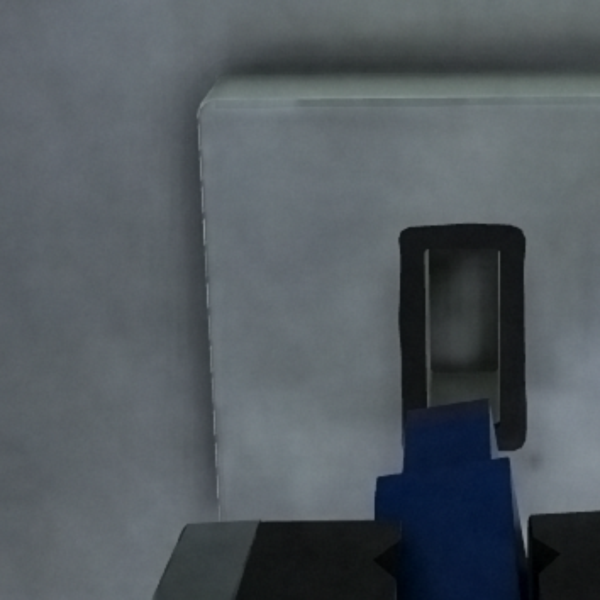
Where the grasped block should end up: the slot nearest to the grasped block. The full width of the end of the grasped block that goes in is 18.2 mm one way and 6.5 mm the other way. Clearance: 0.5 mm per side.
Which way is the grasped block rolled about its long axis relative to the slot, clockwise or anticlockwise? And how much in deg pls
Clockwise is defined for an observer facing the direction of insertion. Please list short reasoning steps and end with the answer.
Across its leading end, its midline runs from (426, 511) to (506, 498)
Matched to the slot, that would run from (425, 505) to (506, 504)
So it's rolled about 9° anticlockwise
=> Anticlockwise, 9°
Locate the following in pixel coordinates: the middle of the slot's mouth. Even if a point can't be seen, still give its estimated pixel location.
(462, 340)
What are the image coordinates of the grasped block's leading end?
(466, 505)
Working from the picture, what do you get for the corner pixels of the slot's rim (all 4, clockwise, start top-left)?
(423, 248), (500, 247), (501, 429), (426, 430)
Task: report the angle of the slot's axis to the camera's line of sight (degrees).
29°
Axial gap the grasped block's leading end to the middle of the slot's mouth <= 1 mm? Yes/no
No
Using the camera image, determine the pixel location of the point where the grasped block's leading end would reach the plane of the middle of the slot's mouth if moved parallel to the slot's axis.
(467, 357)
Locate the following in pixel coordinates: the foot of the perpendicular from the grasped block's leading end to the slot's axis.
(460, 484)
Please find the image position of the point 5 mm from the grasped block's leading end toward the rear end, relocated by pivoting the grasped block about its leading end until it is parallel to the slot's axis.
(465, 547)
